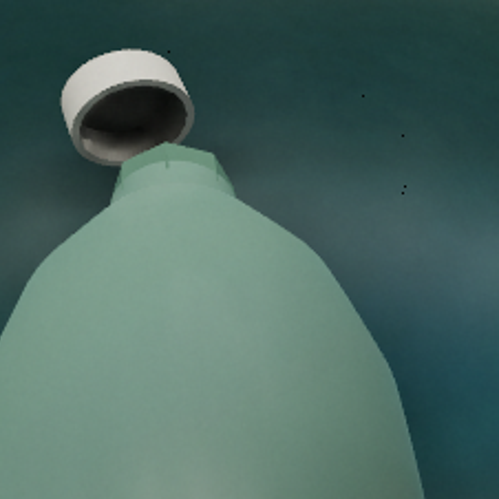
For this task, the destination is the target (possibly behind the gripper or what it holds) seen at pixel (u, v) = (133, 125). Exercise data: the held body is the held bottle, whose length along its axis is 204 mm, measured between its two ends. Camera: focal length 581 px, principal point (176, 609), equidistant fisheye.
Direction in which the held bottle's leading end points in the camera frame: [-0.04, -0.96, 0.28]
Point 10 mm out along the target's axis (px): (143, 150)
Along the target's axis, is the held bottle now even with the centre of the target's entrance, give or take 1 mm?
No
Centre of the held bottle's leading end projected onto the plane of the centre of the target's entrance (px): (135, 104)
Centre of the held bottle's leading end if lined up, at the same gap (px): (168, 212)
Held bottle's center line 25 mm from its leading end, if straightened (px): (207, 283)
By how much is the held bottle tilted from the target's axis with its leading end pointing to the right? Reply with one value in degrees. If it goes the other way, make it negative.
9
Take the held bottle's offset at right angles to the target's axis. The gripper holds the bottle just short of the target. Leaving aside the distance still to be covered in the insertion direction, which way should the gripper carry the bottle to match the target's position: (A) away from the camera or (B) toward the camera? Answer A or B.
A
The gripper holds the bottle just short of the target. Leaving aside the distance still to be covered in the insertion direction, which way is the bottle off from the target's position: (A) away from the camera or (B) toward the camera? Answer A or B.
B
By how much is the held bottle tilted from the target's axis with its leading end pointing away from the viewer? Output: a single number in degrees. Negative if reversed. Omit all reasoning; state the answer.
19
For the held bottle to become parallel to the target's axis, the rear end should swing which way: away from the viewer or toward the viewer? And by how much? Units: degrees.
Away, 19 degrees
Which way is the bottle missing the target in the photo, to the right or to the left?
It's missing it to the right.
